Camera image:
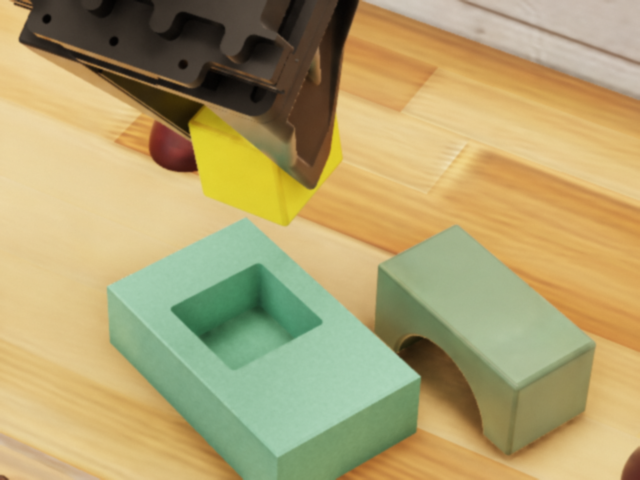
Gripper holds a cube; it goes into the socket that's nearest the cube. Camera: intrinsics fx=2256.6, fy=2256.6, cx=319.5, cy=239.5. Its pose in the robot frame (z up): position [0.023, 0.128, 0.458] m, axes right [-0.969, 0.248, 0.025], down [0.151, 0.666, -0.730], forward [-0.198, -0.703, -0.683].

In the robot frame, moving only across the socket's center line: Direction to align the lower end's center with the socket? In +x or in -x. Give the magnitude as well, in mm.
+x, 11.7 mm
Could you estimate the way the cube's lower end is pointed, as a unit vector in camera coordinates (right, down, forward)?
[0.11, 0.68, 0.72]
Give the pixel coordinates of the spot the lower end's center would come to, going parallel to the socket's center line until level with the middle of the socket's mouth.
(272, 267)
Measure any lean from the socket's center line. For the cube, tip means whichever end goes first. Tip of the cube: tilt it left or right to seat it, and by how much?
Left by 8°
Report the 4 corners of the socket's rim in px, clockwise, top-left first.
(168, 308), (259, 261), (324, 322), (232, 371)
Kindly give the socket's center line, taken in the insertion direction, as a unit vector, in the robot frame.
[0.00, 0.00, -1.00]
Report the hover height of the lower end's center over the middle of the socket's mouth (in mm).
34.1 mm
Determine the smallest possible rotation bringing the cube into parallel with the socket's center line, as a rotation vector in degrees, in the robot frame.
[1, -8, 0]
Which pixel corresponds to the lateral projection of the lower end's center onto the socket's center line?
(246, 226)
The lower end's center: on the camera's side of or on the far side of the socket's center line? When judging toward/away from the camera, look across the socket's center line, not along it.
Far side
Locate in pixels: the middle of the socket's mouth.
(246, 315)
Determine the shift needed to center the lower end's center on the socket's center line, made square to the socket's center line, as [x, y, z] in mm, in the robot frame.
[11.7, 17.5, 0.0]
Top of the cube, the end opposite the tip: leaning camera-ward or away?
Camera-ward
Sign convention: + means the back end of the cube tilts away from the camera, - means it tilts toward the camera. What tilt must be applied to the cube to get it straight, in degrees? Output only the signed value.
+3
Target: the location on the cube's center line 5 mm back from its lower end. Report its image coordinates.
(271, 166)
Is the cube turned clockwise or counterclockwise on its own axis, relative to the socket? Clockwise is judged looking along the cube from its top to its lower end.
Counterclockwise
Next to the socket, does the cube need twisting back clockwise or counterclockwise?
clockwise
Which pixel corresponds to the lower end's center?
(273, 178)
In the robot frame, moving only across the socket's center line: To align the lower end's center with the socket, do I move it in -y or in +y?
+y
